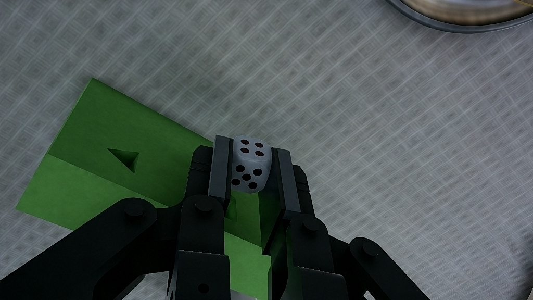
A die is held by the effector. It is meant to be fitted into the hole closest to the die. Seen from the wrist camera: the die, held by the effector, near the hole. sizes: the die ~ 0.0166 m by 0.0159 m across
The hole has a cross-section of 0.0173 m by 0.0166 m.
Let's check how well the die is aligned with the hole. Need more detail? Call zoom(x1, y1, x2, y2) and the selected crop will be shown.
zoom(180, 110, 320, 250)
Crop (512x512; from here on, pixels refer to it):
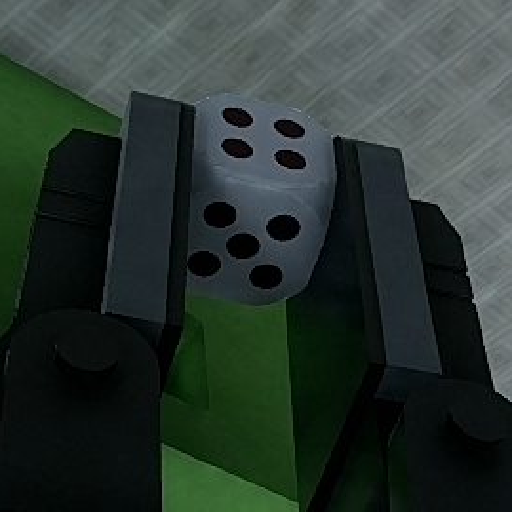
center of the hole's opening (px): x=146, y=336
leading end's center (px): x=224, y=257
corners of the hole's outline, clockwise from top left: x=83, y=262, x=202, y=320, x=210, y=413, x=82, y=354
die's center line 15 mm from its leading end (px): x=259, y=150
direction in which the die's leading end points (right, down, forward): [-0.28, 0.79, 0.54]

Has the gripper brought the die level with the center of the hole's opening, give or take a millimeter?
no
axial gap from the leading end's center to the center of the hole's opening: 1.7 cm
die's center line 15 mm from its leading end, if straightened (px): x=305, y=162

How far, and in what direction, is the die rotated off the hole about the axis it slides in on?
3.6 degrees clockwise

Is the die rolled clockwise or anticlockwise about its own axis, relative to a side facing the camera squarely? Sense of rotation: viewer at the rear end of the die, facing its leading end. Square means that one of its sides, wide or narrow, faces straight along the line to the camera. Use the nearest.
anticlockwise

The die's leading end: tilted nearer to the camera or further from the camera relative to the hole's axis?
further

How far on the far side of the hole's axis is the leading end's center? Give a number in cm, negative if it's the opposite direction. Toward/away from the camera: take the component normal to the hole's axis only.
-0.4

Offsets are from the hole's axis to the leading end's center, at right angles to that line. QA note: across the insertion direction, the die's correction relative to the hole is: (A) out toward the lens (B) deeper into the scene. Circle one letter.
B

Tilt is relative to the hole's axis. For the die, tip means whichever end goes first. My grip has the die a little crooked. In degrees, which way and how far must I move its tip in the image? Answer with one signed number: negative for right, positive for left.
17.4°
